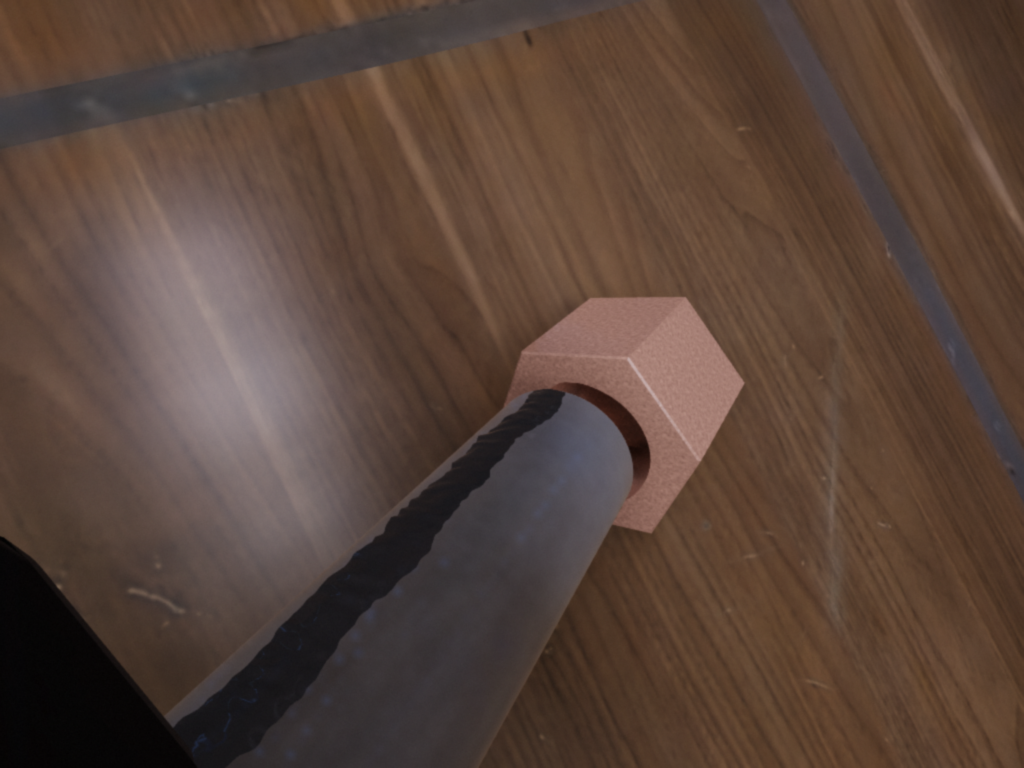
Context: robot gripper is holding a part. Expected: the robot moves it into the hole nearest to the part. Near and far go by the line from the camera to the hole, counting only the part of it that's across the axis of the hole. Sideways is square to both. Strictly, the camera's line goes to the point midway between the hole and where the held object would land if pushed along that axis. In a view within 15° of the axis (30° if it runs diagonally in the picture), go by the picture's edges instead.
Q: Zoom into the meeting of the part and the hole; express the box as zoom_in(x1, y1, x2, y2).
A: zoom_in(160, 148, 780, 768)
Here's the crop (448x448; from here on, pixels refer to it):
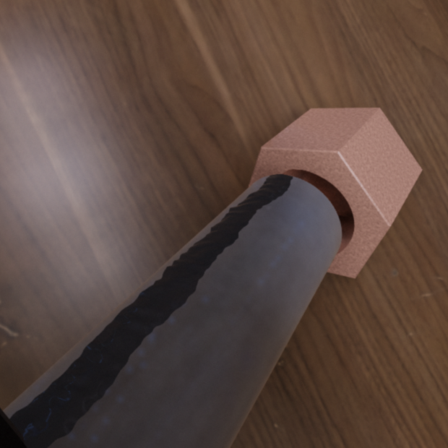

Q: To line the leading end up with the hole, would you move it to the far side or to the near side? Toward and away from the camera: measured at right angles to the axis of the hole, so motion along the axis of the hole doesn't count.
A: Far side

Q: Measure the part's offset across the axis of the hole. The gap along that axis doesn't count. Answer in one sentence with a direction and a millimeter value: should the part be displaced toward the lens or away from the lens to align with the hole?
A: It should be displaced 15.1 mm away from the lens.

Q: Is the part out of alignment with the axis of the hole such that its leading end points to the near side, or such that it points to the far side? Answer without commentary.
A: Far side

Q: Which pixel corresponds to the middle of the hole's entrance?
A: (308, 214)

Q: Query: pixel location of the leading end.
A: (290, 223)

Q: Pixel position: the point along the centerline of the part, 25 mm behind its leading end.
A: (263, 257)

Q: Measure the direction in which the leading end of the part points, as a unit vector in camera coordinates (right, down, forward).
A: [0.46, -0.39, 0.80]

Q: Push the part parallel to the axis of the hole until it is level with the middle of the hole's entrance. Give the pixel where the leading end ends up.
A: (318, 192)

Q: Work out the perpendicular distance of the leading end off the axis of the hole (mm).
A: 15.4
